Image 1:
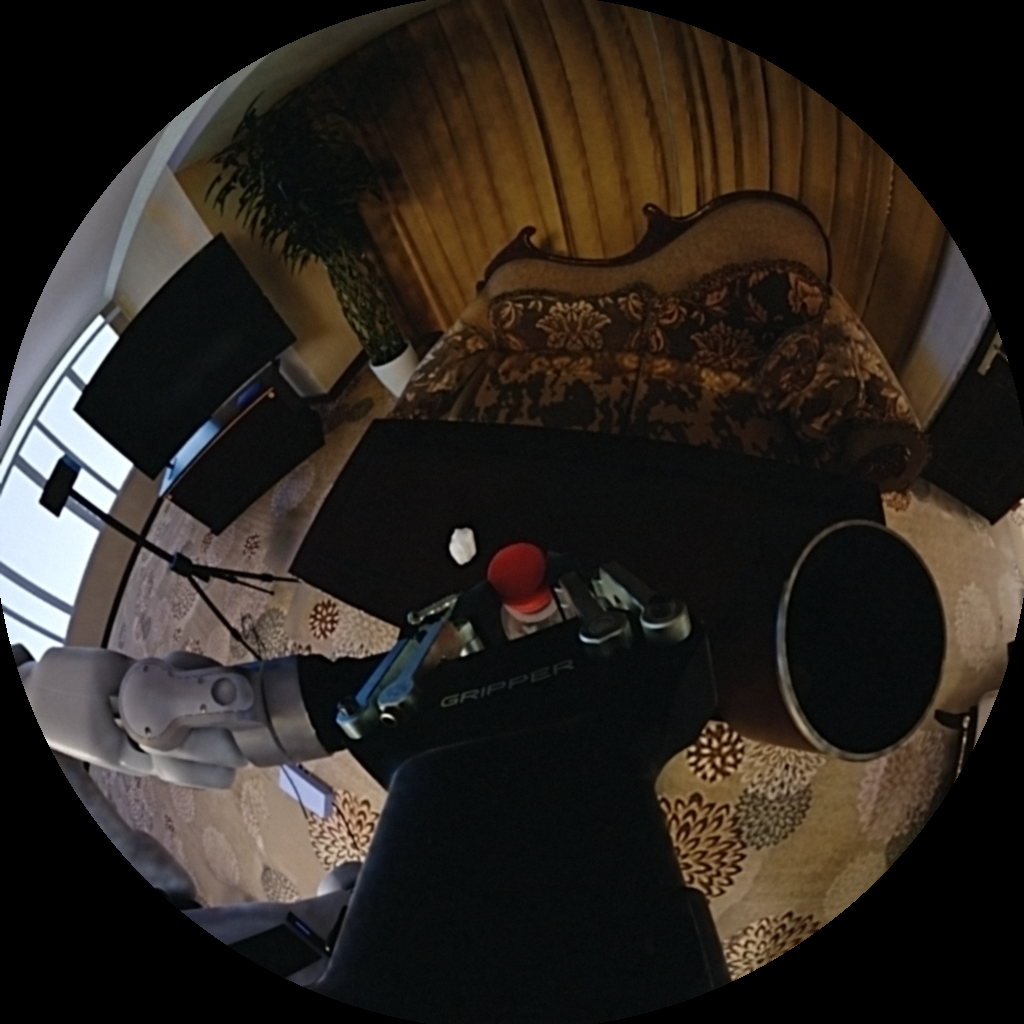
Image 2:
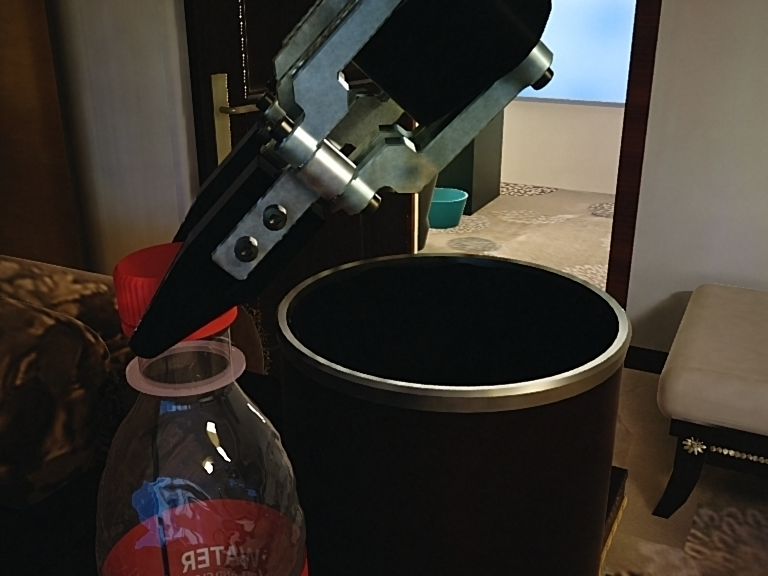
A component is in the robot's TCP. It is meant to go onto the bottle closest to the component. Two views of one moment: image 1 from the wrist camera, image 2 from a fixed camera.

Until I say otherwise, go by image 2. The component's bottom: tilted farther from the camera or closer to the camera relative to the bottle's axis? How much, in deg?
0°

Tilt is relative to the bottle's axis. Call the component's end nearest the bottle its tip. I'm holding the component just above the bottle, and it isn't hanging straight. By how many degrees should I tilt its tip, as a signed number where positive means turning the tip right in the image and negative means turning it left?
-3°

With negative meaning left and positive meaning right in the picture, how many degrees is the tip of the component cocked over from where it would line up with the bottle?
3°
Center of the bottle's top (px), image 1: (531, 592)
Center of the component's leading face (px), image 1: (526, 583)
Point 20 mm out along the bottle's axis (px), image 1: (522, 580)
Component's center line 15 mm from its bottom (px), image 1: (518, 572)
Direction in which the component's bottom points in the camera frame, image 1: [0.29, 0.53, 0.80]
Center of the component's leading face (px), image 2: (180, 318)
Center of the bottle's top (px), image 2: (186, 363)
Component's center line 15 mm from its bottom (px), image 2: (172, 267)
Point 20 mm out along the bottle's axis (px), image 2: (179, 296)
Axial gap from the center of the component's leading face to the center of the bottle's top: 13 mm
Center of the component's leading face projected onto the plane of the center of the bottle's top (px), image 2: (185, 362)
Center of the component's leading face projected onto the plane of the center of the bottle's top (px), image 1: (531, 591)

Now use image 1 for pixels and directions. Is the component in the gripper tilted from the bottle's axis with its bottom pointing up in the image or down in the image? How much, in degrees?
Down, 3°

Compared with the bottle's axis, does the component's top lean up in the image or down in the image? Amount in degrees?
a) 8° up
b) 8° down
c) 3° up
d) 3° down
c

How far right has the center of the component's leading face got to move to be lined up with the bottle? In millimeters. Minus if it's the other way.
0

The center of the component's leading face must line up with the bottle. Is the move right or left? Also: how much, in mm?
0 mm
